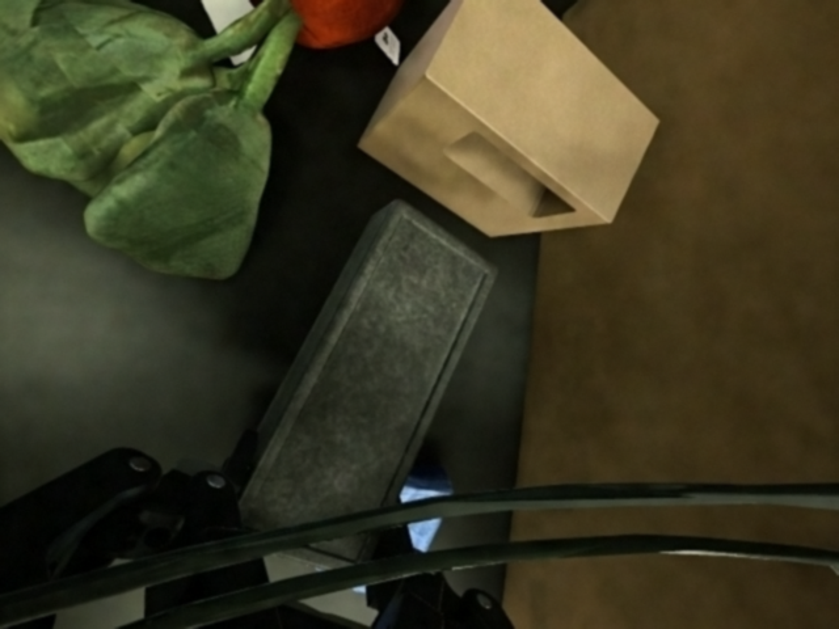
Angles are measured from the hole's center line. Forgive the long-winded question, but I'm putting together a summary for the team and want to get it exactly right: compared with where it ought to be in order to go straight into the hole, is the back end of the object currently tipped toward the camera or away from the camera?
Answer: Toward

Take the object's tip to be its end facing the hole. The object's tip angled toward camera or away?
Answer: away

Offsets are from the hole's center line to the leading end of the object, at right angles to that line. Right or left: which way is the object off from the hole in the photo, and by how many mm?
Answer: Left, 15.5 mm

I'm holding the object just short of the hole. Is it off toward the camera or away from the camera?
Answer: It's off away from the camera.
